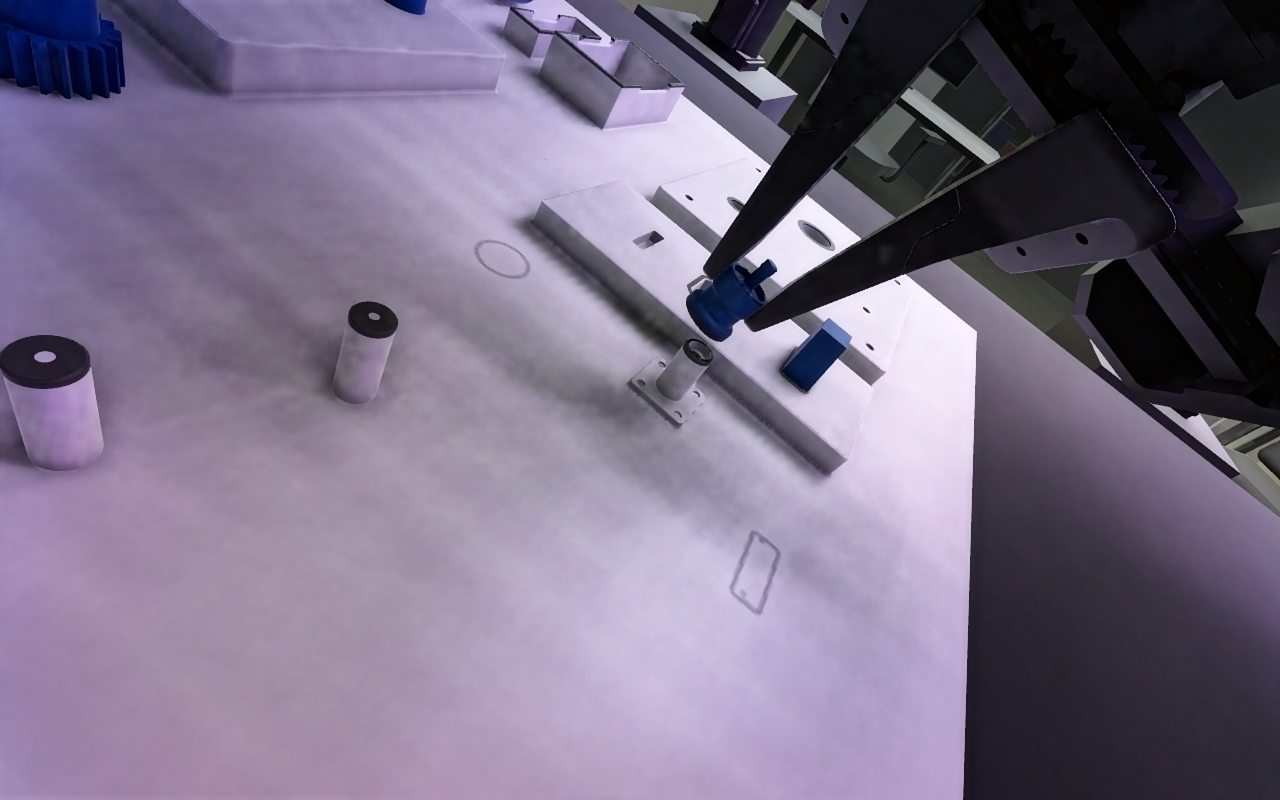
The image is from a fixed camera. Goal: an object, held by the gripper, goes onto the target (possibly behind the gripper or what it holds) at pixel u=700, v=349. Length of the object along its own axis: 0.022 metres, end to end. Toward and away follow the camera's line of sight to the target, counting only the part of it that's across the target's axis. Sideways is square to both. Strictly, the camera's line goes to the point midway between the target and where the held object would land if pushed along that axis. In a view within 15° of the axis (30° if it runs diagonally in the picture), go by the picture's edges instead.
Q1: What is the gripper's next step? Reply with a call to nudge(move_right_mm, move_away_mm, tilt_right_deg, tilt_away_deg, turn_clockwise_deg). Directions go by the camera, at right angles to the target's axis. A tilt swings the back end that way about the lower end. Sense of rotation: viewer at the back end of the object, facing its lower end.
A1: nudge(3.8, -7.2, -13, -7, 0)

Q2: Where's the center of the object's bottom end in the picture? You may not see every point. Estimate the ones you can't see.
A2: (704, 319)

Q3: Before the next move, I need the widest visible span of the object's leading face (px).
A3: 58 px

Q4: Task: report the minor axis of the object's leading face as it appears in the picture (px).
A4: 21 px

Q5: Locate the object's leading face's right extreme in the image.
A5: (723, 341)

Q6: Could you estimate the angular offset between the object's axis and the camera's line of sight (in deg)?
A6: 69 degrees

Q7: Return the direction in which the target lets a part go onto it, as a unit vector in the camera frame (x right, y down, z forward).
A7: [-0.47, 0.63, 0.62]

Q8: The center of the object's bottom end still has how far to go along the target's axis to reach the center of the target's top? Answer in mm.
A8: 4 mm

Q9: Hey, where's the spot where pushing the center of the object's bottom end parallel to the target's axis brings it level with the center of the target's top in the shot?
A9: (696, 329)
